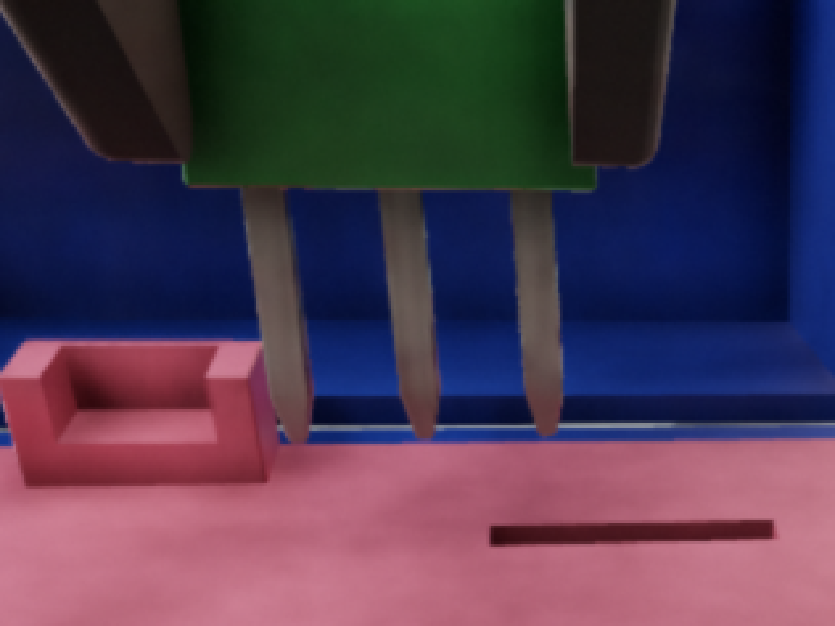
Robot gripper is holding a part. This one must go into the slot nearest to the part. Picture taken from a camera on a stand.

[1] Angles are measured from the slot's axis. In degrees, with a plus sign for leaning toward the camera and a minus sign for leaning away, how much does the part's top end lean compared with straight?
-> -10°
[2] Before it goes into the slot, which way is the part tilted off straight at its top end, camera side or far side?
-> Far side
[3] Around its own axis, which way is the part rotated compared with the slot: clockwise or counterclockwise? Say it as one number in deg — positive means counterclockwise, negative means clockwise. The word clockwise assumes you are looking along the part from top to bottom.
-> 3
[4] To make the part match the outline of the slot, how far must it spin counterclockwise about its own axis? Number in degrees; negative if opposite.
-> -3
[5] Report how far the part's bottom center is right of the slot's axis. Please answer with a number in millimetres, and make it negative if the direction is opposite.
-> -17
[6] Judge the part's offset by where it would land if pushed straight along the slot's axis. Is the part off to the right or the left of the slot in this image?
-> The left
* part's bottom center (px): (425, 438)
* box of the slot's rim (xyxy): [490, 520, 775, 546]
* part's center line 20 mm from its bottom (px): (399, 185)
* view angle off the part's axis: 78°
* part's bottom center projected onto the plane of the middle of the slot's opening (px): (434, 525)
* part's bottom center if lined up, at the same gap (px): (633, 447)
